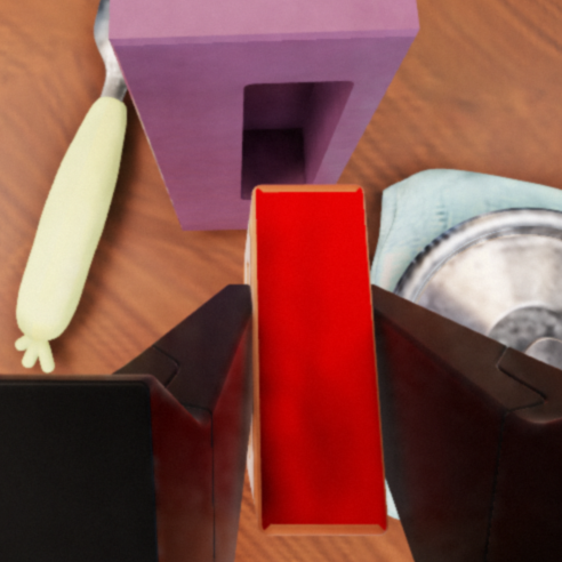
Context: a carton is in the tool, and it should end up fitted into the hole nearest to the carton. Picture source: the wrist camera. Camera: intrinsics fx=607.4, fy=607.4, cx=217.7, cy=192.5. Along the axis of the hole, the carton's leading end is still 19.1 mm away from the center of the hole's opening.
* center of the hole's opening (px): (283, 155)
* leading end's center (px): (287, 234)
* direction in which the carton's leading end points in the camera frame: [0.00, -0.96, 0.29]
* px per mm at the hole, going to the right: 4.5
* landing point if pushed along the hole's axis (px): (283, 148)

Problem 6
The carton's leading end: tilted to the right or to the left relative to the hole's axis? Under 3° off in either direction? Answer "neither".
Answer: neither

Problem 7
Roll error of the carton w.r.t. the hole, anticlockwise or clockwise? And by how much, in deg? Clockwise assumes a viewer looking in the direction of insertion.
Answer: clockwise, 0.5°

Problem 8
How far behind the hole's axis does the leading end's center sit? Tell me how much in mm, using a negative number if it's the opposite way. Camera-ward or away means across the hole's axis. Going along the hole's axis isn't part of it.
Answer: -4.5

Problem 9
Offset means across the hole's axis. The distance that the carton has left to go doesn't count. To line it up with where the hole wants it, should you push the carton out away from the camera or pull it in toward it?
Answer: Push out

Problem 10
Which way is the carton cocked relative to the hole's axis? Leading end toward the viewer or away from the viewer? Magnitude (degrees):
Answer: away, 0.7°

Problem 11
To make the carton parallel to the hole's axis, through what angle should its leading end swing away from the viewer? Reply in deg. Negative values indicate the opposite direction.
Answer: -0.7
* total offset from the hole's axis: 4.5 mm
